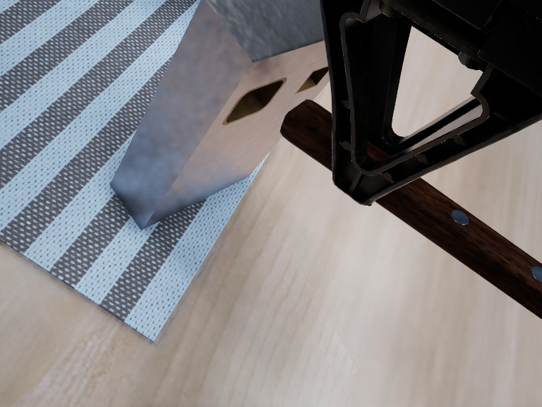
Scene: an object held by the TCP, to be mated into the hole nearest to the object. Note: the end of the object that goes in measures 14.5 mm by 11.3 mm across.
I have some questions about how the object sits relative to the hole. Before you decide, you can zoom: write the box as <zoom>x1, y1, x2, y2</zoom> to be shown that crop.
<zoom>170, 0, 350, 180</zoom>
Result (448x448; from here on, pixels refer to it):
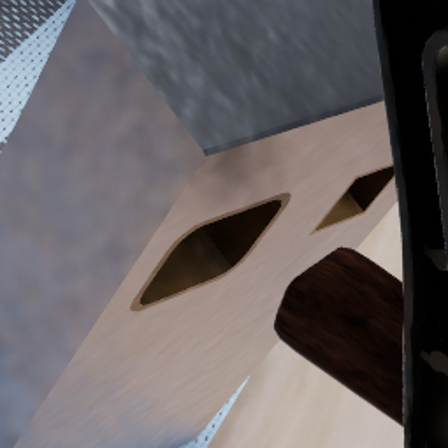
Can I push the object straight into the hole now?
Not yet. Swing the object's tail end 16.5° left and 3.9° to the far side, pivoting on its leading end. Shift the object 7.2 mm left and 4.5 mm to the near side. Then slide it straight in.
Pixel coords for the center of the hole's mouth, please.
[211, 252]
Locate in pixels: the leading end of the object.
[304, 285]
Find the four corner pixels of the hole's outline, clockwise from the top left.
[185, 231], [291, 193], [233, 270], [130, 311]
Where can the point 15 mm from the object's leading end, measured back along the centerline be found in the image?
[393, 348]
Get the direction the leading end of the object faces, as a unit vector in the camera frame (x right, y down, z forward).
[-0.78, -0.59, 0.23]
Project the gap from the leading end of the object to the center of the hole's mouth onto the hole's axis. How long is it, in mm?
10.1 mm
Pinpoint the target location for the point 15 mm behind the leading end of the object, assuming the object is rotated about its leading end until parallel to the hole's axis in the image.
[371, 373]
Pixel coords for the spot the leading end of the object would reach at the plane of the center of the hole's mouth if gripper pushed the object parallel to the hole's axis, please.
[259, 227]
